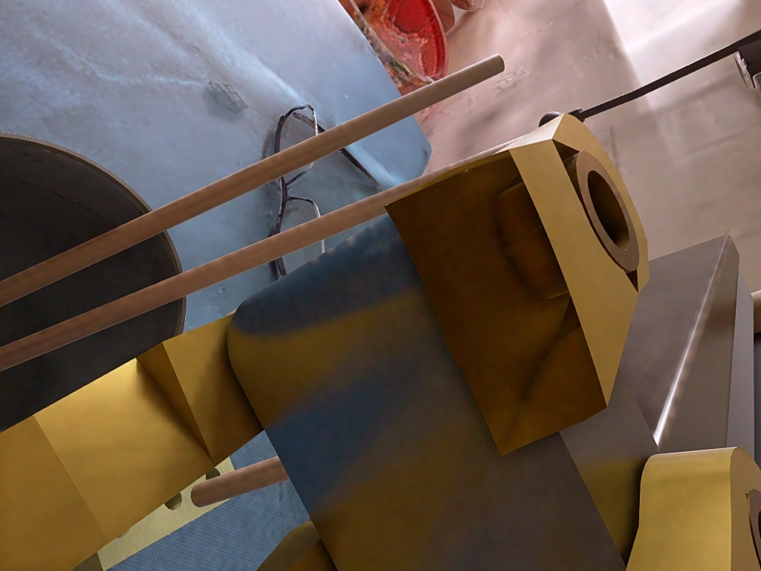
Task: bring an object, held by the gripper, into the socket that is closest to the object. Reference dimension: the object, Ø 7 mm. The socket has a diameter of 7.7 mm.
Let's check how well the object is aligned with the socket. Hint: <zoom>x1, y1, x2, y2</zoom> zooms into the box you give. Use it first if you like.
<zoom>120, 430, 260, 570</zoom>
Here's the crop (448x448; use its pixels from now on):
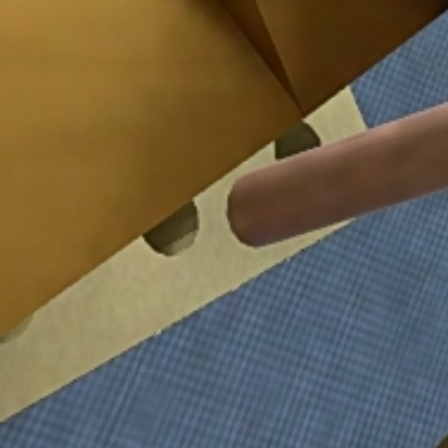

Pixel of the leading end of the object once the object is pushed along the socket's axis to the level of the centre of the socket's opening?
(175, 250)

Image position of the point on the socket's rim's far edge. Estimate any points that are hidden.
(195, 202)

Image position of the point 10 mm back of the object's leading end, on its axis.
(326, 185)

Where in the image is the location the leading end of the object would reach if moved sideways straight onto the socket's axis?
(244, 175)

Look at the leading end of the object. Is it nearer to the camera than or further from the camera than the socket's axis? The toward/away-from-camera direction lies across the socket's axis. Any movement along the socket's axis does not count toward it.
nearer

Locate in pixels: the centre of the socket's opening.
(167, 216)

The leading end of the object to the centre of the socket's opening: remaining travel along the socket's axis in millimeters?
9.9 mm

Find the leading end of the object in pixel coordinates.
(253, 209)

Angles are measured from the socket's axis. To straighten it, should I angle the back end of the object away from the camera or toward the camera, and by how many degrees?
Away from the camera, 10 degrees

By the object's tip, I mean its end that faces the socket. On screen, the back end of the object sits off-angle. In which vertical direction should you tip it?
Up

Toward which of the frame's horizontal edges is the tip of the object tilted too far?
Toward the top edge
